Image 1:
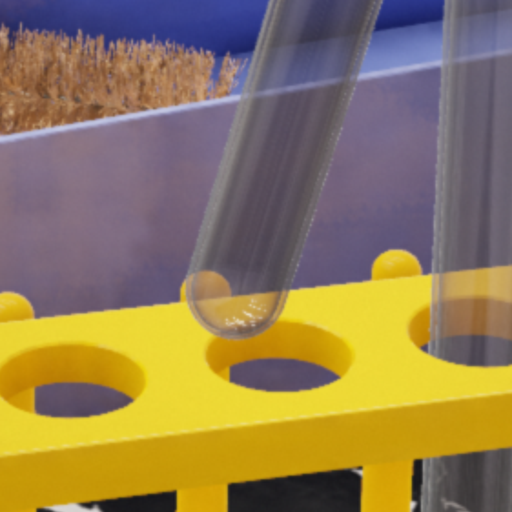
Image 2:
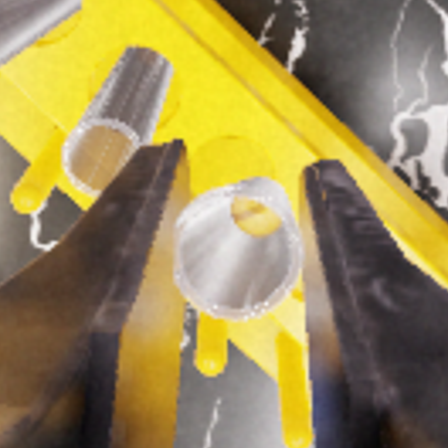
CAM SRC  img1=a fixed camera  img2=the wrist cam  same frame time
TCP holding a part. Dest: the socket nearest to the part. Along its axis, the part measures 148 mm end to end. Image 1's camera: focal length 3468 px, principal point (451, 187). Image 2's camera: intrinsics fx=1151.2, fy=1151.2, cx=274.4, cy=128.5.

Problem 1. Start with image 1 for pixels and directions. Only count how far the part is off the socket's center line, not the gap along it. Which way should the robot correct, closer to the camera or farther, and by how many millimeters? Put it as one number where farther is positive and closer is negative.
+3.3 mm
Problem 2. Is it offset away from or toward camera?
Toward
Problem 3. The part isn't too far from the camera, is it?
No, it isn't.
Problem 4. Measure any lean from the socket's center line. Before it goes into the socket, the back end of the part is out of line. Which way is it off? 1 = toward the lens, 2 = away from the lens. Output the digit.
1
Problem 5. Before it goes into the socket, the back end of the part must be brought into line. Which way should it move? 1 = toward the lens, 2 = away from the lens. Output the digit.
2
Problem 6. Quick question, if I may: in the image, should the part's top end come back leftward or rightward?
It should come back 13.3° leftward.
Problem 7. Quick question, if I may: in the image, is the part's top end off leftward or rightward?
It is off 13.3° rightward.
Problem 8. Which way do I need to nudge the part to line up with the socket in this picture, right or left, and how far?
Right, 8.4 mm
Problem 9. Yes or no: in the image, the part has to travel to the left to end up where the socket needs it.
No
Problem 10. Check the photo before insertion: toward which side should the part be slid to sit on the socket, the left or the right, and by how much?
The right, 8.4 mm
